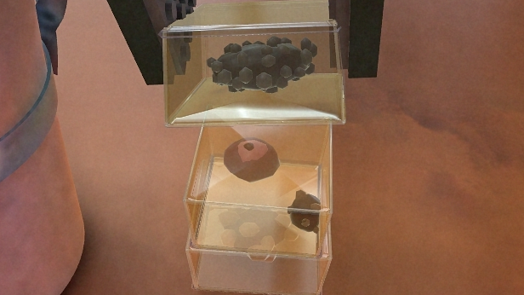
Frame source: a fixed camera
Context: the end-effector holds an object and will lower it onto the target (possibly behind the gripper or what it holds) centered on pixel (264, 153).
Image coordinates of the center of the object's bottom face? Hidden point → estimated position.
(264, 99)
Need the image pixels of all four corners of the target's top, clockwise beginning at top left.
(205, 103), (333, 113), (334, 214), (180, 201)
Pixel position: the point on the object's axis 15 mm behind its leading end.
(259, 16)
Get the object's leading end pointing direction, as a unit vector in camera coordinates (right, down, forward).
[0.05, 0.93, 0.37]
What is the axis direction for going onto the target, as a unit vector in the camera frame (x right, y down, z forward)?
[-0.06, 0.74, 0.67]
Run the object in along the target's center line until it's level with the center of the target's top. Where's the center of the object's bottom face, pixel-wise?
(261, 175)
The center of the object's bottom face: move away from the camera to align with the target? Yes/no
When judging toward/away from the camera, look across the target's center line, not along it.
yes
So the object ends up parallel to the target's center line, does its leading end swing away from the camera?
yes
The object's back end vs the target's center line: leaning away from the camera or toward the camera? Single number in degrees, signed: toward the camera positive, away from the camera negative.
-21
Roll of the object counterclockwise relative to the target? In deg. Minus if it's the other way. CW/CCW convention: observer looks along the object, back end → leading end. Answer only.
-2
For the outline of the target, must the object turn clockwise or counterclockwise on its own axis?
counterclockwise
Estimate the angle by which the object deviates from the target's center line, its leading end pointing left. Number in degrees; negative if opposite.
-6
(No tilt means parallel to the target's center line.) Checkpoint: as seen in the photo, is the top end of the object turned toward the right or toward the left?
left
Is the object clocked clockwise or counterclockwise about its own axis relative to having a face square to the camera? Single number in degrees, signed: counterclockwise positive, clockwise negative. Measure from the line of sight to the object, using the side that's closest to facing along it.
-8
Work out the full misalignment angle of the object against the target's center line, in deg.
22°
